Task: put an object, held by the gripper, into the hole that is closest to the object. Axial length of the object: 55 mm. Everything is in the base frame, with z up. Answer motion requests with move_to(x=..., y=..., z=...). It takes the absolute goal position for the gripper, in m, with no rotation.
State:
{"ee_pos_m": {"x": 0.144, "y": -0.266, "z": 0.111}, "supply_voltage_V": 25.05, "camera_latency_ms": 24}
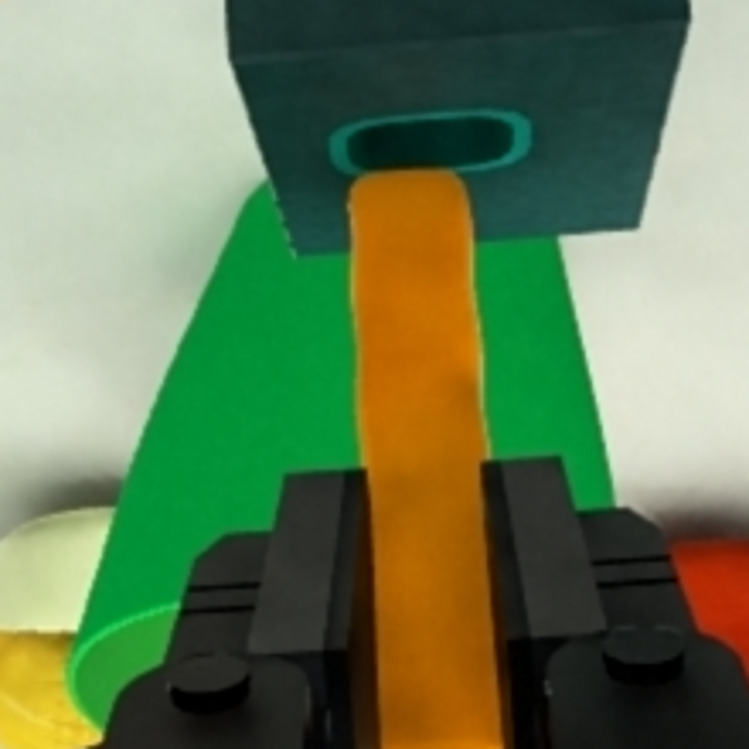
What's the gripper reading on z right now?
0.111 m
